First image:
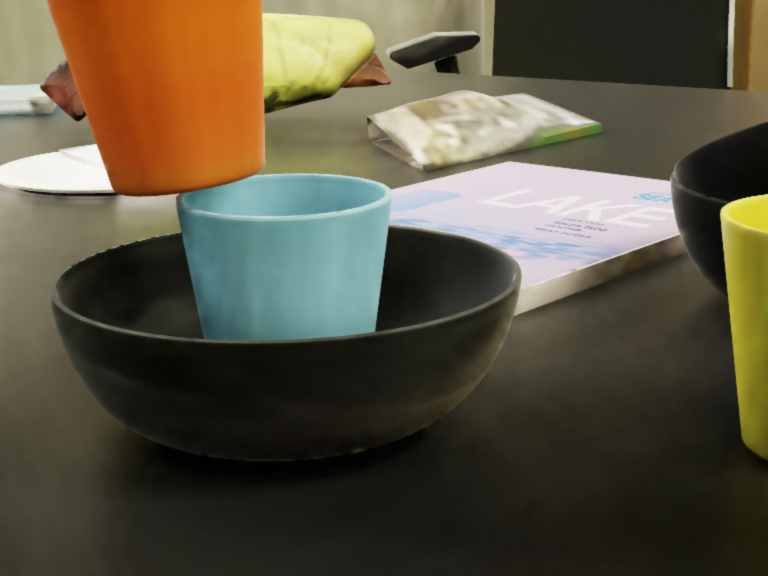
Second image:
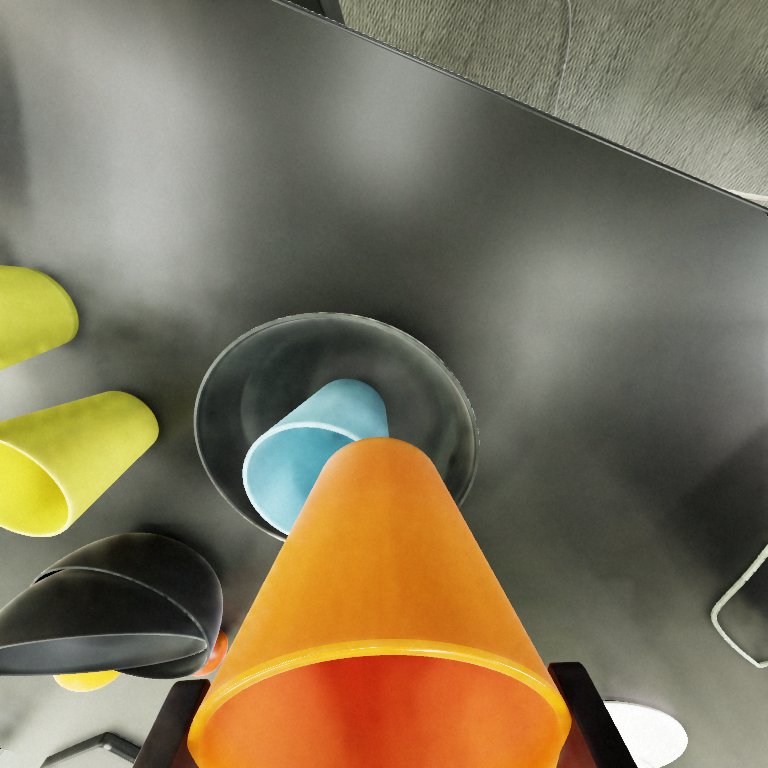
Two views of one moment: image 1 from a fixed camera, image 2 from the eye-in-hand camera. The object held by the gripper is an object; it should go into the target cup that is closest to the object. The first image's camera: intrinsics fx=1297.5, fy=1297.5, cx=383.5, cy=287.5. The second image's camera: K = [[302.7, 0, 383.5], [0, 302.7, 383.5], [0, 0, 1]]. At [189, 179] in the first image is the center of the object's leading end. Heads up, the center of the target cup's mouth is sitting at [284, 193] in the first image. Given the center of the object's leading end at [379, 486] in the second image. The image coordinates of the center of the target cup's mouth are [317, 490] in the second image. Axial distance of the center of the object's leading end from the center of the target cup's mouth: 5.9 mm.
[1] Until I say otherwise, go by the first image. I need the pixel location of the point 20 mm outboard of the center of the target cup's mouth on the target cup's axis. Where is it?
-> [282, 138]

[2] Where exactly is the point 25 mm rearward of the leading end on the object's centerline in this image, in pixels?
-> [177, 110]

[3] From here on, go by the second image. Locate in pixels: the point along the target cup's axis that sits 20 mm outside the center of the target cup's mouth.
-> [304, 522]

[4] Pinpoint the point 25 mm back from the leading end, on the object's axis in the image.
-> [379, 530]

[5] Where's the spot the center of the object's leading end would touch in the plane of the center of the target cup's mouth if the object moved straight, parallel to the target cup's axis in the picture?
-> [380, 477]

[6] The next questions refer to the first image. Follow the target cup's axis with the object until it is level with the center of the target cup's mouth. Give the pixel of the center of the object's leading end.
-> [190, 196]

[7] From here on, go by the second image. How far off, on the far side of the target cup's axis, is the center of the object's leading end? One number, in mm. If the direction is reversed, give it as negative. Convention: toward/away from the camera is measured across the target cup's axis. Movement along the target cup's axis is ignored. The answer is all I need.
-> -18.6

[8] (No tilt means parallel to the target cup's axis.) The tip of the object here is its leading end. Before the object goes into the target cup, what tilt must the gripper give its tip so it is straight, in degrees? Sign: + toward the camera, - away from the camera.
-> +3°

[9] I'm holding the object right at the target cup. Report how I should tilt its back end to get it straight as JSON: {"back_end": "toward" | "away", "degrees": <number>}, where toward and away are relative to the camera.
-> {"back_end": "away", "degrees": 3}

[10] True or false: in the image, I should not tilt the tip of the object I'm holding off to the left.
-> True

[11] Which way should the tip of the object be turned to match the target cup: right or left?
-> Right

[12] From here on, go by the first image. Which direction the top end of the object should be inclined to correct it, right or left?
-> It should be inclined to the right.
